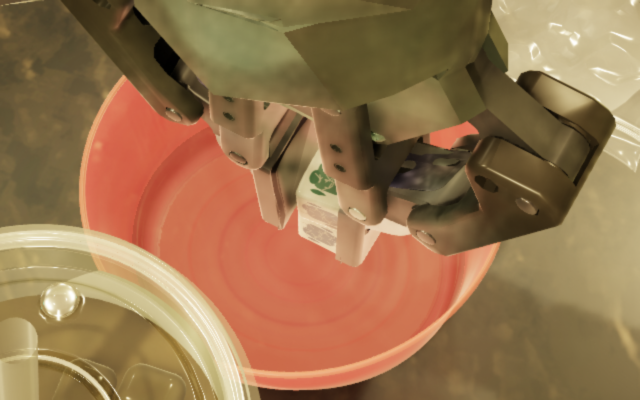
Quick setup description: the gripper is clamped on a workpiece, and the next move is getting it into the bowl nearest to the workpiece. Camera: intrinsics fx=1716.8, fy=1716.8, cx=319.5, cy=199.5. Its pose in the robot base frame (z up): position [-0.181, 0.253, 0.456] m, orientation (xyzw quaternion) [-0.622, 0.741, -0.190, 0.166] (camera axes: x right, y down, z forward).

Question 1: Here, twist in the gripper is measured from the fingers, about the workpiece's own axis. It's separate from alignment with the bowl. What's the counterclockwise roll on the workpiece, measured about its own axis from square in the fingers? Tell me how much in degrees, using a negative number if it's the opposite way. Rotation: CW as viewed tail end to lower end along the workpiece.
+8

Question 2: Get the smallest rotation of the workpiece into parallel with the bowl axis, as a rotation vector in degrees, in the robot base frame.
[2, 5, 0]

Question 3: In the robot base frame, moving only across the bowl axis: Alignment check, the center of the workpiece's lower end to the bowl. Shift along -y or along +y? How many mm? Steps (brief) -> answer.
Move right ≈ -11.2 mm, along [-0.15, -0.99, 0.00]
Move farther from the camera ≈ 11.1 mm, along [0.99, -0.15, 0.00]
y: -11.2 × -0.99 + 11.1 × -0.15 = 9.4 mm
Answer: 9.4 mm +y

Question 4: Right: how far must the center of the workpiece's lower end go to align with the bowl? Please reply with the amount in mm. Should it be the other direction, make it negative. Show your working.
Lower end at [335, 202], bowl at [293, 176]
Gap along the axis ≈ 4.5 mm
Pushed straight in, it lands at [335, 210]
Its miss has a component of 40.8 px right
Scale that way ≈ 3.65 px/mm
Offset = 40.8 / 3.65 = 11.2 mm
Answer: -11.2

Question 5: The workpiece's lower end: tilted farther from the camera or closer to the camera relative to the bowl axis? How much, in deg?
5 deg farther

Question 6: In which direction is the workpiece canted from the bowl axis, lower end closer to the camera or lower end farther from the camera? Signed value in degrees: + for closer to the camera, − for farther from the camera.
-5

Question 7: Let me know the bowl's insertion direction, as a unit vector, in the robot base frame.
[0.00, 0.00, -1.00]

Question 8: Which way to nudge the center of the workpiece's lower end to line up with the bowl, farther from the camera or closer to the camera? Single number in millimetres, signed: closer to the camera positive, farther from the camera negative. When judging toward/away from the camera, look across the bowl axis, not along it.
-11.1

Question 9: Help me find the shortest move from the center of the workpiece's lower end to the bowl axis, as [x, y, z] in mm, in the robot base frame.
[12.6, 9.4, 0.0]

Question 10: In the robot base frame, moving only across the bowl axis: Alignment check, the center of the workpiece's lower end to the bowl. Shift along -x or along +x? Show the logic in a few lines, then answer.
Move right ≈ -11.2 mm, along [-0.15, -0.99, 0.00]
Move farther from the camera ≈ 11.1 mm, along [0.99, -0.15, 0.00]
x: -11.2 × -0.15 + 11.1 × 0.99 = 12.7 mm
Answer: +x
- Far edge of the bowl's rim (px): [290, 2]
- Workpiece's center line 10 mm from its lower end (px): [334, 186]
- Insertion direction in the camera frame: [0.01, 0.49, 0.87]
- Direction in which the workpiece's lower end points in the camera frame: [0.03, 0.41, 0.91]
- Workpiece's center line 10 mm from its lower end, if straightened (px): [335, 183]
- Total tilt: 5 deg
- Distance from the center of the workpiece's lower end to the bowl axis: 15.7 mm
